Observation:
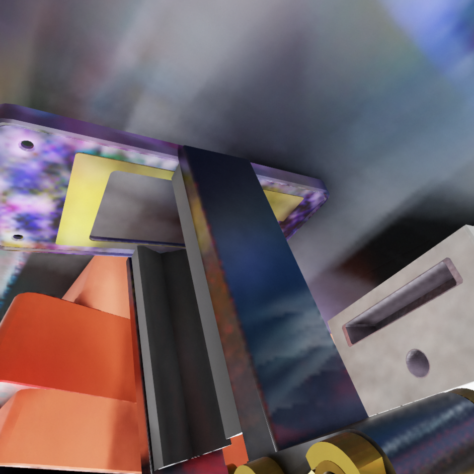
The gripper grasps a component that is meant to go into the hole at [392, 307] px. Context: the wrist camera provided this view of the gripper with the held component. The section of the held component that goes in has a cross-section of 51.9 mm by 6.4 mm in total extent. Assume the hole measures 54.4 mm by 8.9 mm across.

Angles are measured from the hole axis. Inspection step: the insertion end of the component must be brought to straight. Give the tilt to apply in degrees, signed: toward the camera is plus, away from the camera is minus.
5°
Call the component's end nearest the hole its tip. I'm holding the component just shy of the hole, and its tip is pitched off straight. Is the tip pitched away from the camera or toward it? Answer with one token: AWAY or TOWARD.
AWAY
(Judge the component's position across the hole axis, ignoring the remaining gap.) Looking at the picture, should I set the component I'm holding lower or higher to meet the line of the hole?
lower
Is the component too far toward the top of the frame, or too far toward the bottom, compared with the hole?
Too far toward the top
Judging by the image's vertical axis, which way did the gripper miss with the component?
Up
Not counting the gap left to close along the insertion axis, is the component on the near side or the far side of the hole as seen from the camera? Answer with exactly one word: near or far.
far
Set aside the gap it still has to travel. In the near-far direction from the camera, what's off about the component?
It's too far from the camera.
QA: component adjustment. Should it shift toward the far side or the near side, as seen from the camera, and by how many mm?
Near side, 28.9 mm
